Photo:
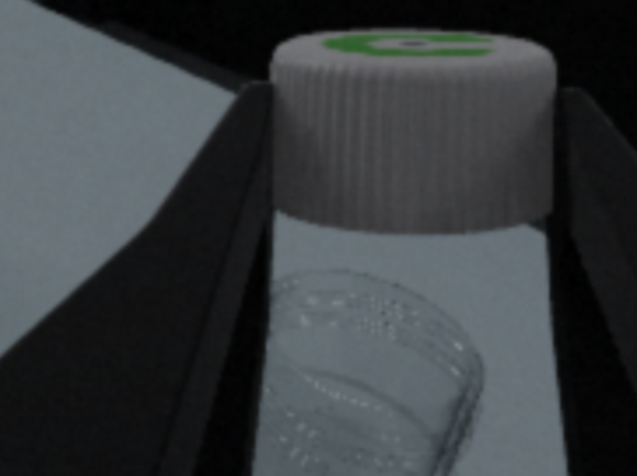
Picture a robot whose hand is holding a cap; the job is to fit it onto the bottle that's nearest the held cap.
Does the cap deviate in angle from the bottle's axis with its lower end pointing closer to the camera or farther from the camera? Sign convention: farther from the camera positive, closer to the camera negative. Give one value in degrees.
-11

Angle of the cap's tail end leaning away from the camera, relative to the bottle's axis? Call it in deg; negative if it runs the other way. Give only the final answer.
11

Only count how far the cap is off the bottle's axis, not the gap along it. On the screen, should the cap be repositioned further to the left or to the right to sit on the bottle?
It should be repositioned further to the right.

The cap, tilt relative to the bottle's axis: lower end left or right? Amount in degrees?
right, 18°

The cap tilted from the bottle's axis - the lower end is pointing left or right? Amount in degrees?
right, 18°
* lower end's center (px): (411, 198)
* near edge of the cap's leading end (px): (387, 234)
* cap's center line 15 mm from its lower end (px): (414, 62)
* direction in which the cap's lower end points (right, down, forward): [-0.02, 1.00, 0.03]
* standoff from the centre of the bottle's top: 17.6 mm
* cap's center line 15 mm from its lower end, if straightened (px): (454, 77)
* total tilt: 21°
